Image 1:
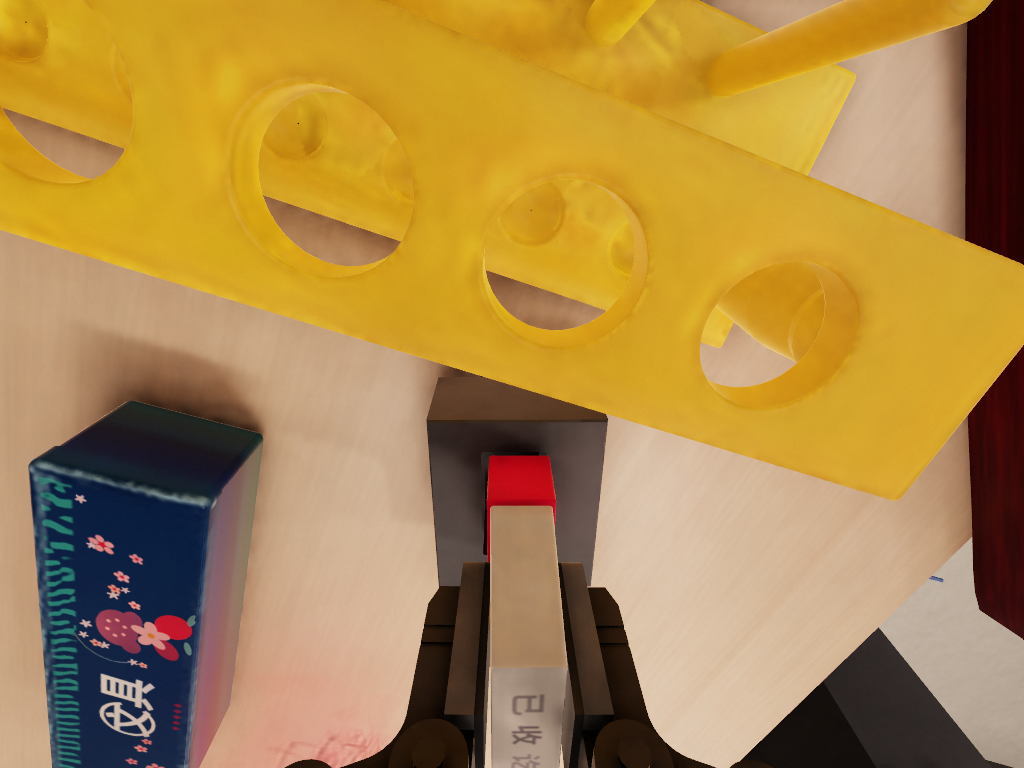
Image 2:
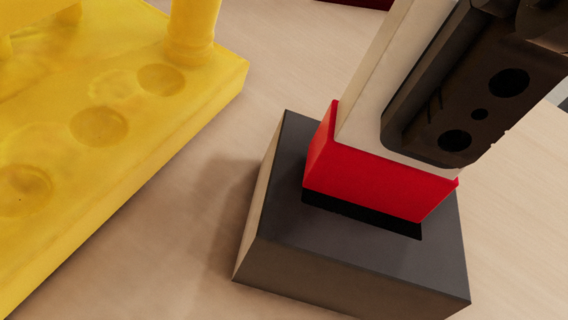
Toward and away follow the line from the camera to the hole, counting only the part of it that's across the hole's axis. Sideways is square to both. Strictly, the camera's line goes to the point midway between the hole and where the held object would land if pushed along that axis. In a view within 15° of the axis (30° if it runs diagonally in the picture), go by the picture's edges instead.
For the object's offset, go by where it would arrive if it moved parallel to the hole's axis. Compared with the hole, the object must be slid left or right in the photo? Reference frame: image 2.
Right
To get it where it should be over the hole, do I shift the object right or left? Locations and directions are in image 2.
right
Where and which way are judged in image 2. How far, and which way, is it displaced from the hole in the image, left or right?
2.7 mm left
